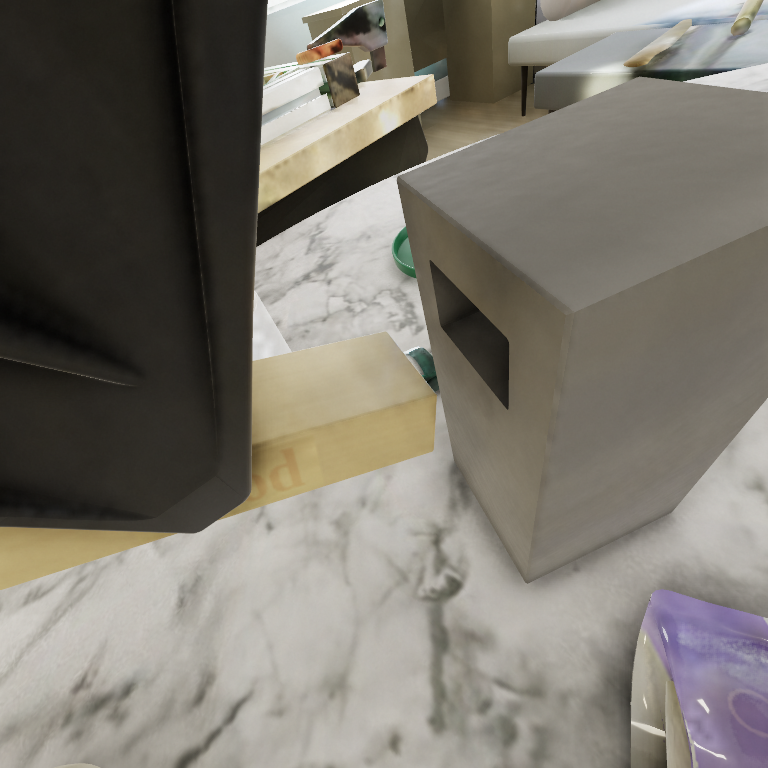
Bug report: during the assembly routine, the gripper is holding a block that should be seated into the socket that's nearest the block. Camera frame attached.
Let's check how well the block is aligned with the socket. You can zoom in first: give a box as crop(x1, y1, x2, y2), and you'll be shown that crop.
crop(190, 120, 590, 520)
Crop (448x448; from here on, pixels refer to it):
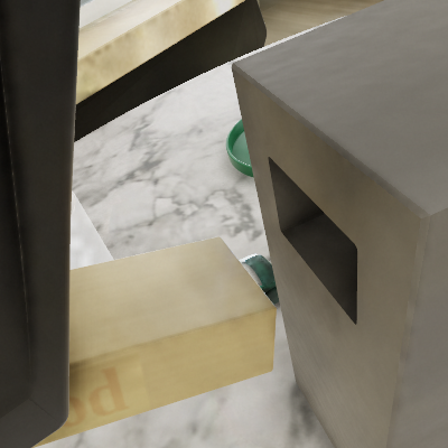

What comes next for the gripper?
Swing the block's tail end 9° toward the bottom of the picture and 11° away from the viewer, pivoting on its leading end. Twist it 7° clockwise, as seen from its tail end. Move the block 5.4 mm toward the top of the picture and 8.4 mm toward the viewer. Then push it straight in.
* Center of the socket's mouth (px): (310, 237)
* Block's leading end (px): (245, 299)
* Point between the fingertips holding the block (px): (32, 360)
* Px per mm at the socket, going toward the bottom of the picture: 5.9
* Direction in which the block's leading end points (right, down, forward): [0.94, -0.24, 0.25]
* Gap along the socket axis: 13.3 mm
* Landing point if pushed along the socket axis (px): (309, 270)
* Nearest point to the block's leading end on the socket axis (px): (238, 268)
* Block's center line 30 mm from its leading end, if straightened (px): (97, 365)
